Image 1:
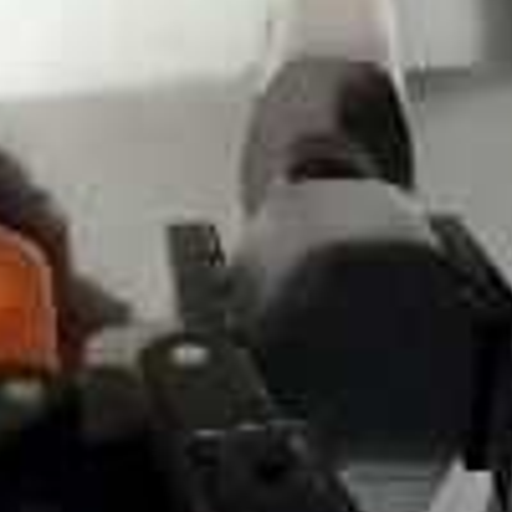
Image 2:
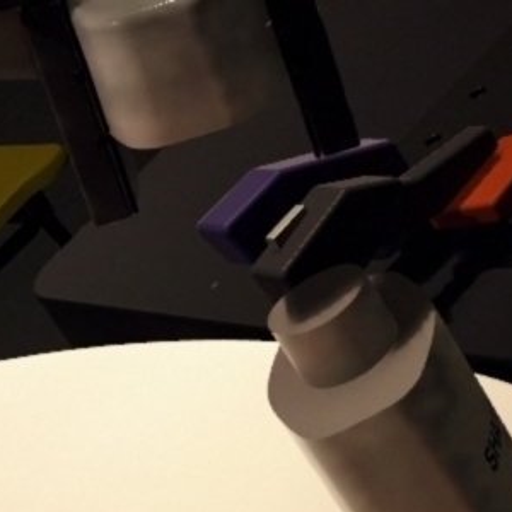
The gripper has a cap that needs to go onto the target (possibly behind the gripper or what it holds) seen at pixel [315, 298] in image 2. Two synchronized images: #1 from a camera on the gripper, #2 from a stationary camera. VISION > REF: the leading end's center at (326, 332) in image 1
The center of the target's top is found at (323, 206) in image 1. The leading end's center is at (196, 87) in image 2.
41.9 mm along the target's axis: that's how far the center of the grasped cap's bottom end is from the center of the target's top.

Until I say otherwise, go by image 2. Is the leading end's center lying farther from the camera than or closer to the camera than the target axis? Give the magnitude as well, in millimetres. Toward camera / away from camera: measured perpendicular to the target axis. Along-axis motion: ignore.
0 mm
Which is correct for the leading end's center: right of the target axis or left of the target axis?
right
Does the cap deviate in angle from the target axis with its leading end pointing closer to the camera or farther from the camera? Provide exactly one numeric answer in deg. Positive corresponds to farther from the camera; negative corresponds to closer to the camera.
-1
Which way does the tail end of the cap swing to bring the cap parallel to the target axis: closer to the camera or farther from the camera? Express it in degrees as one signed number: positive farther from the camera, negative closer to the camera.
-1
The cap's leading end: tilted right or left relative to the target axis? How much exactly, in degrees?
left, 14 degrees
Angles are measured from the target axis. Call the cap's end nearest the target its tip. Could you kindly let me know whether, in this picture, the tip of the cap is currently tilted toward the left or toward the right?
The tip is tilted toward the left.
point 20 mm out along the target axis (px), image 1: (318, 261)
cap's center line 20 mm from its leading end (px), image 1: (356, 409)
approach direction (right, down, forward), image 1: [0.21, -0.34, 0.91]
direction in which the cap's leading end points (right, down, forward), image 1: [-0.01, -0.29, 0.96]
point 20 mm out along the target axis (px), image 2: (254, 203)
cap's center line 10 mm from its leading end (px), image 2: (176, 28)
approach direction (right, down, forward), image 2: [0.52, 0.75, 0.41]
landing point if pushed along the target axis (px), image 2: (327, 290)
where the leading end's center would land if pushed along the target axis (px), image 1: (337, 204)
